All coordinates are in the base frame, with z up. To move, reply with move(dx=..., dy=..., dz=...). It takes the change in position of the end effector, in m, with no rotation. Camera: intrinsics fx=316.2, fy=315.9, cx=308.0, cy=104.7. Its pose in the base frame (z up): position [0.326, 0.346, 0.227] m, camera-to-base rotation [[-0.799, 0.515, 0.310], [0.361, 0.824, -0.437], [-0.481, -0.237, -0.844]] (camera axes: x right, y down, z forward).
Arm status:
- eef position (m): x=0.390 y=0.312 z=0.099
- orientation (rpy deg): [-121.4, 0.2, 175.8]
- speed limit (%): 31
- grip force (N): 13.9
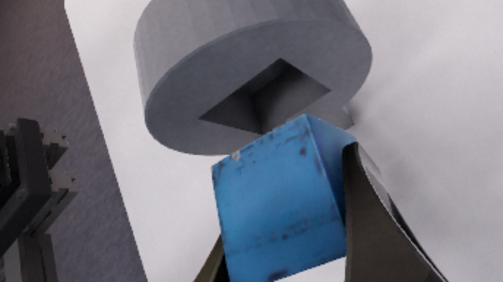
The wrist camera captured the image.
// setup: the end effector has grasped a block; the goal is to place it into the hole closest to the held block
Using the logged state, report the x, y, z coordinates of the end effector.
x=0.390 y=0.312 z=0.099
